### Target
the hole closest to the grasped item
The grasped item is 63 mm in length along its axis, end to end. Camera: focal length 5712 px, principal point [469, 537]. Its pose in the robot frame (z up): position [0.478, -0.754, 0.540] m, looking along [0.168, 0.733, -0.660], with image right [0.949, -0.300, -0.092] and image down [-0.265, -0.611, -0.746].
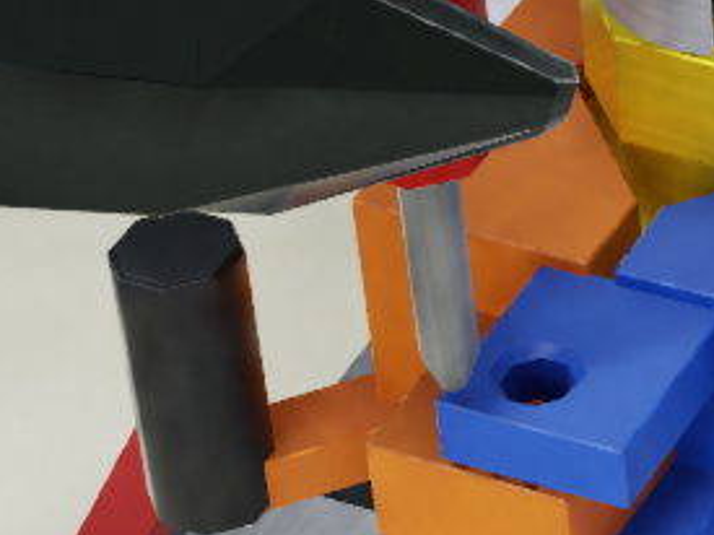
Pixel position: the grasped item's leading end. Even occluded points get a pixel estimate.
[454, 384]
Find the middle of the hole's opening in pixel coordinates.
[536, 373]
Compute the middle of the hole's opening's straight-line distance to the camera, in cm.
59.5 cm
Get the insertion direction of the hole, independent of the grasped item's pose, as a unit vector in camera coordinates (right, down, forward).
[0.09, 0.75, 0.66]
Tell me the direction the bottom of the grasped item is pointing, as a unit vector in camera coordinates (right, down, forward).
[0.09, 0.71, 0.70]
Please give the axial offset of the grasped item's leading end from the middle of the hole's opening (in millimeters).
1.1 mm
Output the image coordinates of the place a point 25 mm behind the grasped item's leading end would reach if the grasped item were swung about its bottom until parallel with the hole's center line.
[430, 195]
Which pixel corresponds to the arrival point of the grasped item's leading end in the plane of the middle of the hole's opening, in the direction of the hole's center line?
[455, 392]
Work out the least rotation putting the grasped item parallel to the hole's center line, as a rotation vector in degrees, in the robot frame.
[-3, 1, 0]
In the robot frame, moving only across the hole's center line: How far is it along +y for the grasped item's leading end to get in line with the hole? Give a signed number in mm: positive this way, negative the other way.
-0.5
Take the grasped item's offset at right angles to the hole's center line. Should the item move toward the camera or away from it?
away
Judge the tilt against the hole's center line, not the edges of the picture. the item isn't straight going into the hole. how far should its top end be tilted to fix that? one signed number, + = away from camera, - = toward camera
+3°
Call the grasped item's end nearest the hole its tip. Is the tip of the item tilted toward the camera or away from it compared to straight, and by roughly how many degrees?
Away from the camera, 3°
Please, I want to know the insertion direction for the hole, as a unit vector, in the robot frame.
[0.00, 0.00, -1.00]
